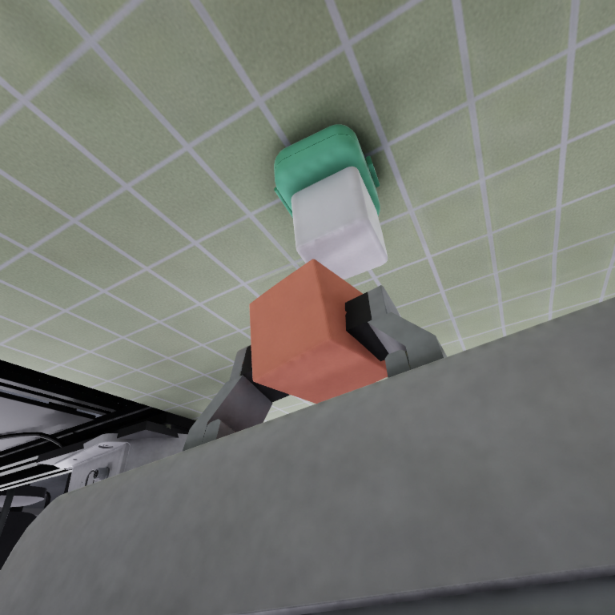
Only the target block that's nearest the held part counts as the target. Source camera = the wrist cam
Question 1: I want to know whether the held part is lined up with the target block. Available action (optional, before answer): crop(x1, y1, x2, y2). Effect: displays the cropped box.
crop(140, 140, 440, 440)
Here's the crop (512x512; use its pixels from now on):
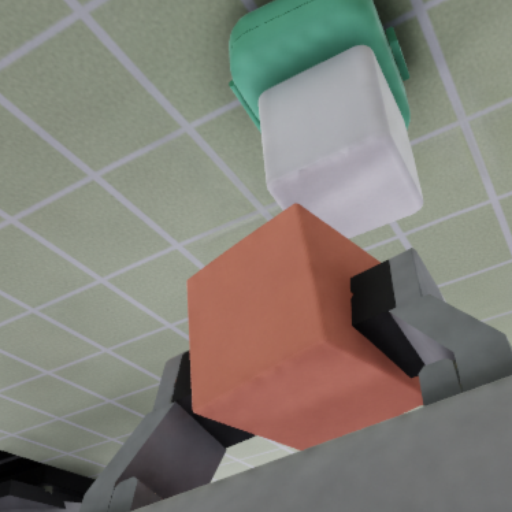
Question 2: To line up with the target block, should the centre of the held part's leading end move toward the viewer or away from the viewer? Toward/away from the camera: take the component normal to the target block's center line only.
away
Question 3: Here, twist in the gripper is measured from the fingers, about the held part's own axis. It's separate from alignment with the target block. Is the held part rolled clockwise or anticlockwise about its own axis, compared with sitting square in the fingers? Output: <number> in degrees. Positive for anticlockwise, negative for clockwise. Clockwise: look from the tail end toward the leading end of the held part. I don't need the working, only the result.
12
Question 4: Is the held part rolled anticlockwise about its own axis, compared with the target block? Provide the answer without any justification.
yes
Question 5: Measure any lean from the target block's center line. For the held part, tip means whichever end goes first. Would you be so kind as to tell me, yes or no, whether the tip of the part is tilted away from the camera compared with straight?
Yes
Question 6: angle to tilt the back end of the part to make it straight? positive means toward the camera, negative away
-4°
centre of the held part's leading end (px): (292, 275)
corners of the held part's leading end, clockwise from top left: (184, 281), (295, 197), (396, 270), (289, 335)
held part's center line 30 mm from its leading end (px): (308, 390)
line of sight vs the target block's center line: 49°
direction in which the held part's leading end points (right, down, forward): [-0.10, -0.78, 0.62]
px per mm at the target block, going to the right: 4.0
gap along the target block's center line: 22.5 mm
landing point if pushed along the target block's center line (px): (283, 203)
